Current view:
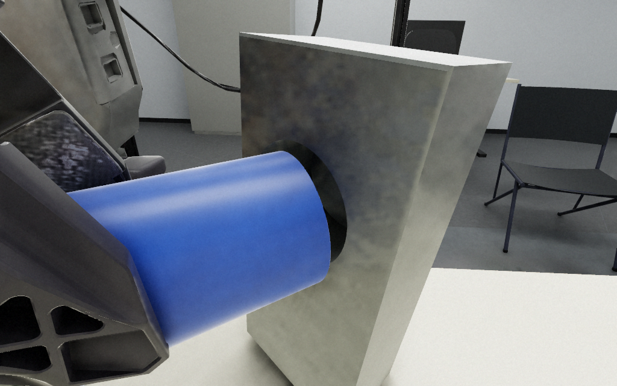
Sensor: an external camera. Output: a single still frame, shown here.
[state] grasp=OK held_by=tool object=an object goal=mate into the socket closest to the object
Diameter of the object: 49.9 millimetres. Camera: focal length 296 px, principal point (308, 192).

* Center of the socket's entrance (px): (294, 205)
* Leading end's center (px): (293, 217)
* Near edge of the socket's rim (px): (337, 184)
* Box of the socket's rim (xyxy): [255, 139, 346, 266]
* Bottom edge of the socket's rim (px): (322, 266)
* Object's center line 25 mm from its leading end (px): (227, 237)
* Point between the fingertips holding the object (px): (149, 289)
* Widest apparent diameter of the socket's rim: 134 px
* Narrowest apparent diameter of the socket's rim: 81 px
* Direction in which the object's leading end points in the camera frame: [0.87, -0.24, 0.44]
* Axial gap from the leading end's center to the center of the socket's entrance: 0.7 cm
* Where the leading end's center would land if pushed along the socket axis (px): (306, 211)
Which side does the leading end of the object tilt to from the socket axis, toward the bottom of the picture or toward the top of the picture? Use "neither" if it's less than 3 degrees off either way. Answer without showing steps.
Down
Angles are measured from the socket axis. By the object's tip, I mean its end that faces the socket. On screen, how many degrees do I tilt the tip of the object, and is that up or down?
7°, up
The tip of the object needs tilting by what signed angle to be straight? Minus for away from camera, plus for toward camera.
-14°
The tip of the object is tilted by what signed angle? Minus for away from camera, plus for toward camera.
+14°
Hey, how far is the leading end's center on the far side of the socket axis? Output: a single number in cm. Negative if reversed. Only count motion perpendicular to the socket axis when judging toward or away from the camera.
-0.6
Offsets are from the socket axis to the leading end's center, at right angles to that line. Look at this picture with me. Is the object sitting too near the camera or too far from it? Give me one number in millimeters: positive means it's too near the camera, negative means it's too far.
+6 mm
